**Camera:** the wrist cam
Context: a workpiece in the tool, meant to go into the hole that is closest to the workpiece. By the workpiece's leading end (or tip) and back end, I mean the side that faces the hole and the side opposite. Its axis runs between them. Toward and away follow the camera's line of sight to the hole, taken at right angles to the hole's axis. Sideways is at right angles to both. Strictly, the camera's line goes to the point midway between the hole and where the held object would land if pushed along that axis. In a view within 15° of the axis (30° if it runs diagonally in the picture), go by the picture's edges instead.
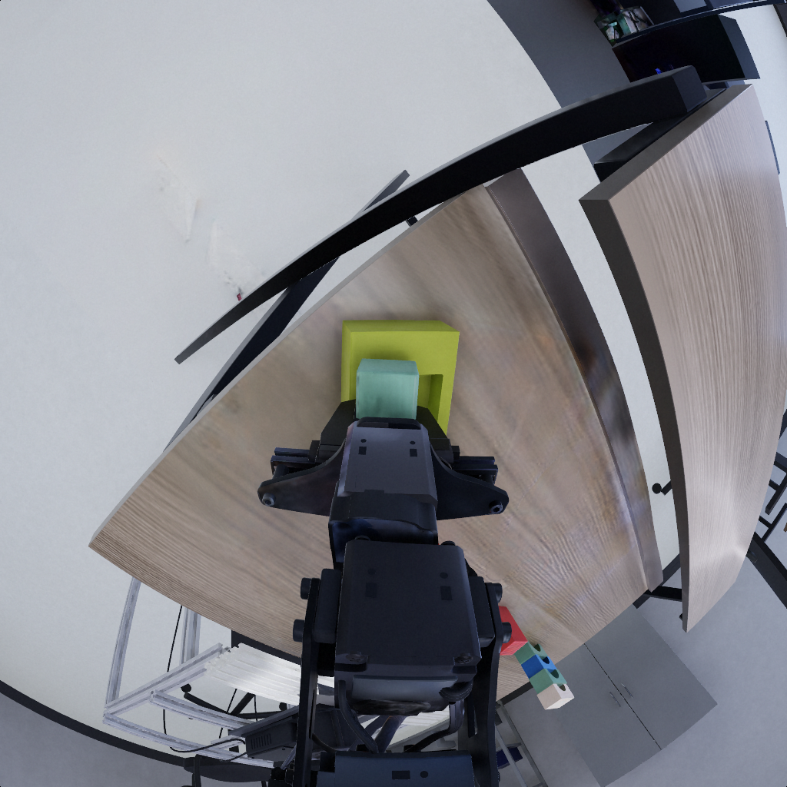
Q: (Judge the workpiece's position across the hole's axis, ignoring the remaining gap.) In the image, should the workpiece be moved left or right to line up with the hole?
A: Right

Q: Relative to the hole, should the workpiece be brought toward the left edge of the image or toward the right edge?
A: It should be brought toward the right edge.

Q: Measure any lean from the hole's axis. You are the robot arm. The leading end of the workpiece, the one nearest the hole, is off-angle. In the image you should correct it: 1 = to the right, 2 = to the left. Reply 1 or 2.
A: 2

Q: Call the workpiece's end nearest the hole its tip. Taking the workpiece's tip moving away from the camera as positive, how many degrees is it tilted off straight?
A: 14°

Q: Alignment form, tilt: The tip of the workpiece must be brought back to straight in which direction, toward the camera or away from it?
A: The tip must be brought back 14° toward the camera.

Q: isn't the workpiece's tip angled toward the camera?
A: no

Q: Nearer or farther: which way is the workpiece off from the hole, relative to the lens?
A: Nearer

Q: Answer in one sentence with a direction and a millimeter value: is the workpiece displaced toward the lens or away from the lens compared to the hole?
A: It is displaced 22 mm toward the lens.
